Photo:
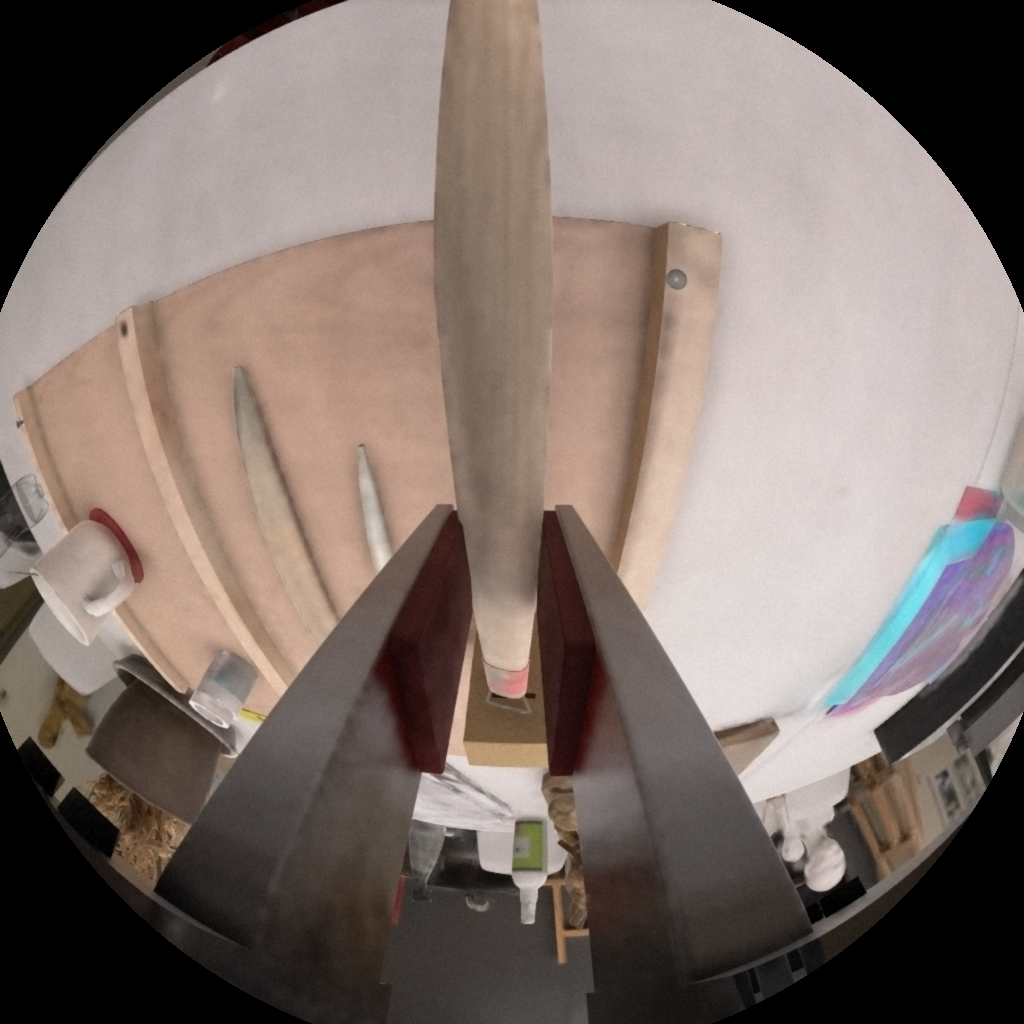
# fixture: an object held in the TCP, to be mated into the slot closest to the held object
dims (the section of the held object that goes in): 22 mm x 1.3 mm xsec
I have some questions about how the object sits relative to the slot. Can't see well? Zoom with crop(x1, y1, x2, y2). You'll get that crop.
crop(370, 550, 610, 790)
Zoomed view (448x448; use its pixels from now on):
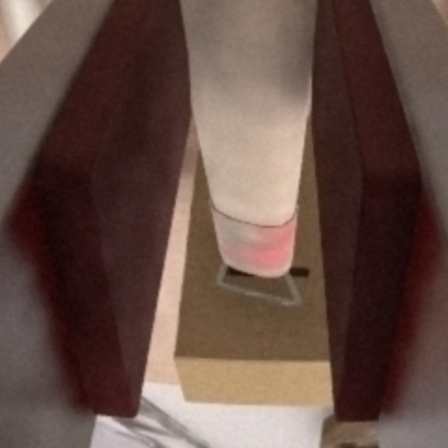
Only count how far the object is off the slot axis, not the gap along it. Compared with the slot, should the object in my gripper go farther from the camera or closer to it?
It should go farther from the camera.
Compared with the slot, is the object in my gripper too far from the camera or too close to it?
It's too close to the camera.
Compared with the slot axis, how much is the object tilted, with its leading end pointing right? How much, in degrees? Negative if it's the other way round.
1
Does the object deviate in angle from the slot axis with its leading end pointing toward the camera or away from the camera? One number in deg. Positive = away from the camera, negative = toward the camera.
14
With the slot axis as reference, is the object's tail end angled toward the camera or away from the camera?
toward
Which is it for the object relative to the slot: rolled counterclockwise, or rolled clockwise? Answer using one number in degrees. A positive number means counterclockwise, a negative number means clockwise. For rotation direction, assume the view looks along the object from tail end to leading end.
-14
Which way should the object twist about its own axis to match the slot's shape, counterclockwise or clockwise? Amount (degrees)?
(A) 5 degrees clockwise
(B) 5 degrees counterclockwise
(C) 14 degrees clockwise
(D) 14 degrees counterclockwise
D
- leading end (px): (258, 295)
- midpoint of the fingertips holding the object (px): (250, 26)
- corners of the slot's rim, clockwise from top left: (218, 265), (310, 267), (310, 277), (218, 275)
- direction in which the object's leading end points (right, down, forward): [0.00, 0.69, 0.72]
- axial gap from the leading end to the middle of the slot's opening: 2.6 mm
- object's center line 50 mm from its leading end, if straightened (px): (258, 179)
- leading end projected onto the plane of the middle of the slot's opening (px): (258, 300)
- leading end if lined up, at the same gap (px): (264, 266)
